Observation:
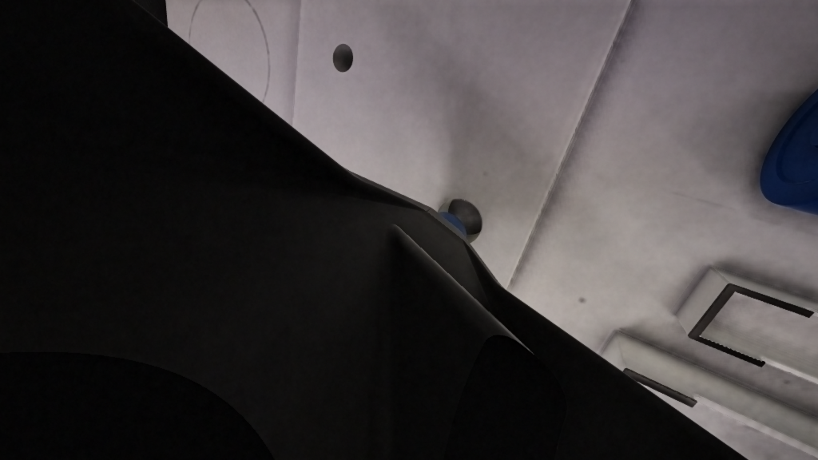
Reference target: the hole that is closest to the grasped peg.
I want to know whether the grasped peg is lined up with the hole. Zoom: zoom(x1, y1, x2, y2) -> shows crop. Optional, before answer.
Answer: zoom(400, 180, 510, 290)
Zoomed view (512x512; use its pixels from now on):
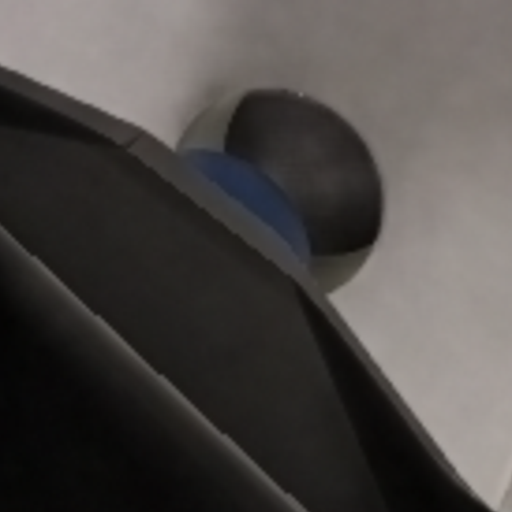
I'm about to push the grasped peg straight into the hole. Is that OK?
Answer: Not yet. Swing the grasped peg's tail end 6 degrees to the left and 5 degrees toward the bottom of the picture, pivoting on its leading end. Move the grasped peg 2 mm to the right and 2 mm toward the top of the picture. Then slide it straight in.
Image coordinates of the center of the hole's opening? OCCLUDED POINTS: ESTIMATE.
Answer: (269, 199)
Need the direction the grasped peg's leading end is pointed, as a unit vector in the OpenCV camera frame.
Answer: [0.35, -0.19, 0.92]
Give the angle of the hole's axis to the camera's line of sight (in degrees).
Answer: 23 degrees
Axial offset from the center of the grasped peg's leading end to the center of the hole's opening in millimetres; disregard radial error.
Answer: 9 mm
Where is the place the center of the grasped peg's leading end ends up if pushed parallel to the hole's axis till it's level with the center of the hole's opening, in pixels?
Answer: (241, 225)
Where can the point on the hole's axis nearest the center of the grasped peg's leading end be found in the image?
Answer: (229, 231)
